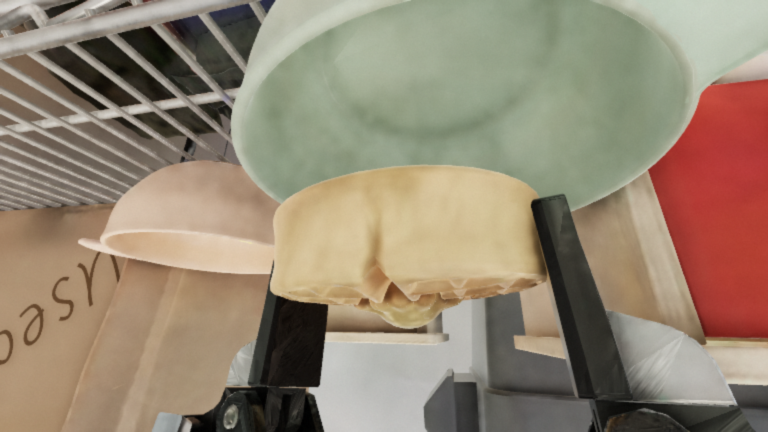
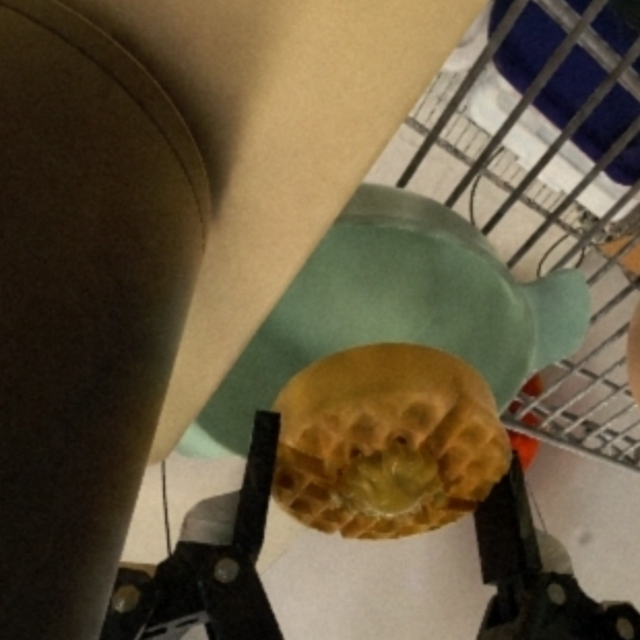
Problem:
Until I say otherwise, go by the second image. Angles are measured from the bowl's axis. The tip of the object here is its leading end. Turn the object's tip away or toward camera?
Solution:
toward
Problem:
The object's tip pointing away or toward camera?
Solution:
away
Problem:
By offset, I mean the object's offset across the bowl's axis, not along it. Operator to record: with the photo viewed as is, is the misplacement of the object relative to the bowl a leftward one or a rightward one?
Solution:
Rightward
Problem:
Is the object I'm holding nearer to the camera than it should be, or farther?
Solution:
It's farther than it should be.
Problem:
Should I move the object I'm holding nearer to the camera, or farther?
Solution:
I should move it nearer.
